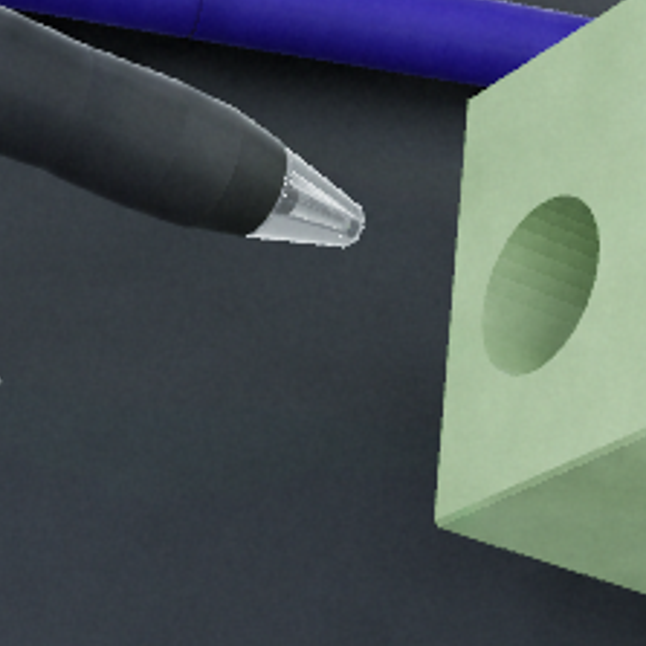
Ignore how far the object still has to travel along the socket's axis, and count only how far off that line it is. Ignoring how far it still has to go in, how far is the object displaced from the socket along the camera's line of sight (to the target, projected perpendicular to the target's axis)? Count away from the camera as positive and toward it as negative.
+8 mm
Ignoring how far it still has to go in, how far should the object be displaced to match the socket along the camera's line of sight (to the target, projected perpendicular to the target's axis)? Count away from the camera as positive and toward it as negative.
-8 mm
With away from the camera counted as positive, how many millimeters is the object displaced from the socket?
8 mm
